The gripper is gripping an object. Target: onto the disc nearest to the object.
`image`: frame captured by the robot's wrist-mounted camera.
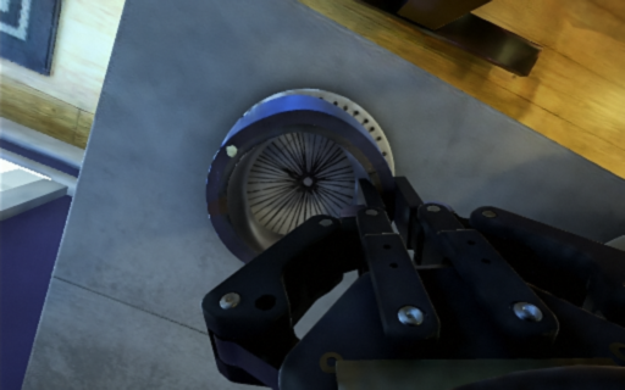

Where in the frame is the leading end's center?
(301, 184)

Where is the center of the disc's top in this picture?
(306, 181)

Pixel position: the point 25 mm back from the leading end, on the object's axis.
(299, 205)

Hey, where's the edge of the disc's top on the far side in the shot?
(299, 259)

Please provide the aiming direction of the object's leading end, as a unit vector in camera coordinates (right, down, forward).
[0.01, -0.45, 0.89]

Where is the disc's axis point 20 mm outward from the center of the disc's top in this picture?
(306, 191)

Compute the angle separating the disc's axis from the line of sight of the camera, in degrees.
15°

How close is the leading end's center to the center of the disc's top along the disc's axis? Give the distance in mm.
Hard to tell at this size: probably 4 to 24 mm. A closer look would help.

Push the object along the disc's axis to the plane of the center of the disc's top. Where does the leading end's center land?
(302, 180)

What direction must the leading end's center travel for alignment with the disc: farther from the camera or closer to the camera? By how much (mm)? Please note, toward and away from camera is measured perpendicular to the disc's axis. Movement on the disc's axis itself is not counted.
0 mm

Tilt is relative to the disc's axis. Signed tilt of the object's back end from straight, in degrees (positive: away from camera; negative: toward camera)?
+9°

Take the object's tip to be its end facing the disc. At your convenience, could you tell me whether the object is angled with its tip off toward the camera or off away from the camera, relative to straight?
Toward
